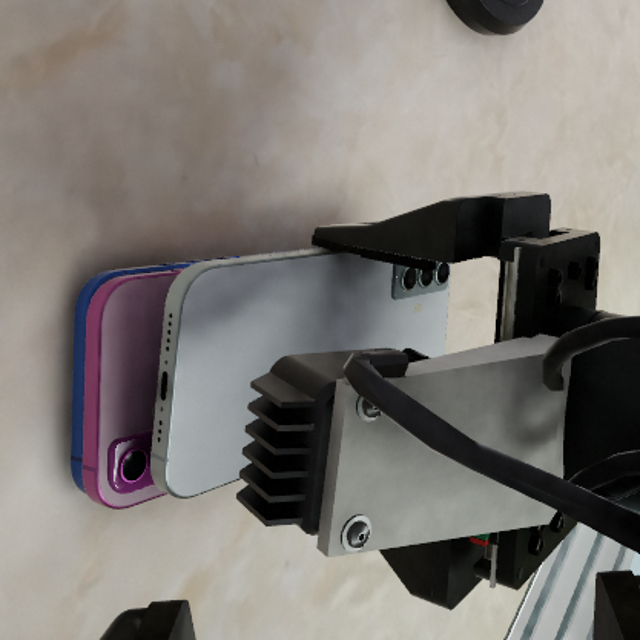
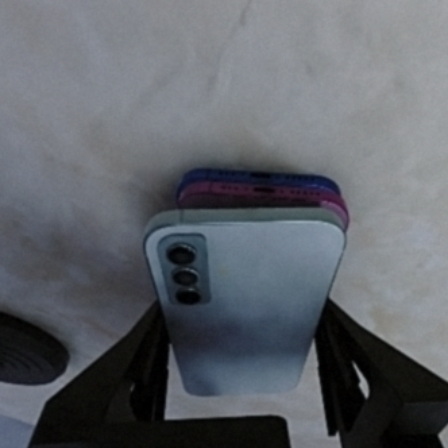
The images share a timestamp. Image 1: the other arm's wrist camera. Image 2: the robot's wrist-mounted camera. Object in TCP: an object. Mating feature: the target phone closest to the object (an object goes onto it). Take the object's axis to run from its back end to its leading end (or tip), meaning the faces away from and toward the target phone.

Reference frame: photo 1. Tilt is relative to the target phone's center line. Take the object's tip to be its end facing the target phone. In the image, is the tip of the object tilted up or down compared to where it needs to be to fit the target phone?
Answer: up
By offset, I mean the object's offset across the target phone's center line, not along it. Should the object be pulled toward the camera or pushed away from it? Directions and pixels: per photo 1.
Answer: pulled
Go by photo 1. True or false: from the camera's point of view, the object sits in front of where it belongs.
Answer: False
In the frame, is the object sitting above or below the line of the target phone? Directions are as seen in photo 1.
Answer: Above
